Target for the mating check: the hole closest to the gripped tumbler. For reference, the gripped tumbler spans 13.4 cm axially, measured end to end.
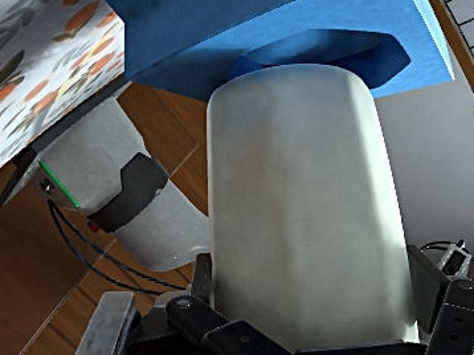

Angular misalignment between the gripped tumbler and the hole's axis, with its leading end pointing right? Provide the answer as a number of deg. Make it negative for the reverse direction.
-0.5
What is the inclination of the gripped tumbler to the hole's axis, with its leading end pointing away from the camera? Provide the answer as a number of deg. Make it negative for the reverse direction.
-0.3
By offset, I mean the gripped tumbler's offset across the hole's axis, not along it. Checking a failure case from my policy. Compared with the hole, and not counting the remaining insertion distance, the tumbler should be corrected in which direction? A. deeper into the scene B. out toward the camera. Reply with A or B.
B
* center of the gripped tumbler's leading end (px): (286, 93)
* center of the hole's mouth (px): (319, 72)
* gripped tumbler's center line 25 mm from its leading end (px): (294, 151)
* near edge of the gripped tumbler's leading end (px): (277, 63)
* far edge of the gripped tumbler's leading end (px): (291, 114)
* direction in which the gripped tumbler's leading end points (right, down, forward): [-0.10, -0.99, 0.07]
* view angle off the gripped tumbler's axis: 70.5°
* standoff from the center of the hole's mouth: 0.26 cm
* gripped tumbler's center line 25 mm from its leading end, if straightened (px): (293, 151)
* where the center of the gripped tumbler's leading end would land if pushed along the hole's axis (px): (285, 87)
